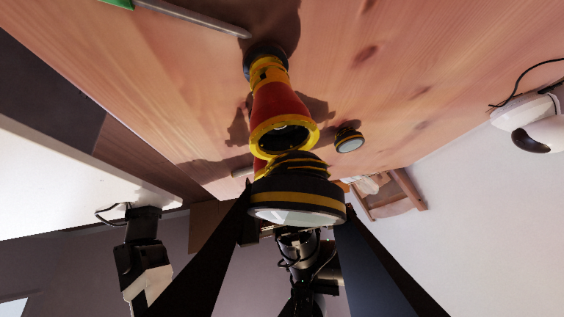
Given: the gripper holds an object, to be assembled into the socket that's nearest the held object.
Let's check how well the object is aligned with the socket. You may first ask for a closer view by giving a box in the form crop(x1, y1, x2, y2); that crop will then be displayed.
crop(200, 40, 400, 240)
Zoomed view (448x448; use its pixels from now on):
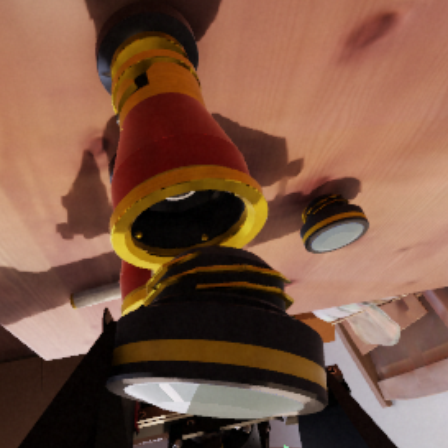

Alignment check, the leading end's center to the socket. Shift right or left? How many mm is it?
left, 5.7 mm

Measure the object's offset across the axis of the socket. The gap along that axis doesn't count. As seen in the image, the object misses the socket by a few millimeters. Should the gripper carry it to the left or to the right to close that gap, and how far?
To the left, 5.7 mm

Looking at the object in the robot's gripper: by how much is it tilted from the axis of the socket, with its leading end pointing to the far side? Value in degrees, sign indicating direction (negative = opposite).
4

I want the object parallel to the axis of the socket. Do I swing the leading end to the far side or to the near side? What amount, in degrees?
near side, 4°

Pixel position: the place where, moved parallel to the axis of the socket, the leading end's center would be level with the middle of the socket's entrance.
[202, 207]

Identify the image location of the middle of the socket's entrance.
[190, 232]

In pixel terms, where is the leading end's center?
[219, 270]

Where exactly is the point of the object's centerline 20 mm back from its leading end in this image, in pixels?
[215, 339]

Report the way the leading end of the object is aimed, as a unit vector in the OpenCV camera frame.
[0.10, -0.88, 0.46]

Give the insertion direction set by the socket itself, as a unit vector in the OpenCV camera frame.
[-0.20, -0.88, 0.44]

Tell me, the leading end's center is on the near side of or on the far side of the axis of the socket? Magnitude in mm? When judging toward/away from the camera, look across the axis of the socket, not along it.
near side, 12.8 mm

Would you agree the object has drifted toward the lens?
Yes

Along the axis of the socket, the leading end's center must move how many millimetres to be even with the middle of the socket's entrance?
21.8 mm

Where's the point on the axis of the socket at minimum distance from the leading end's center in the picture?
[205, 291]
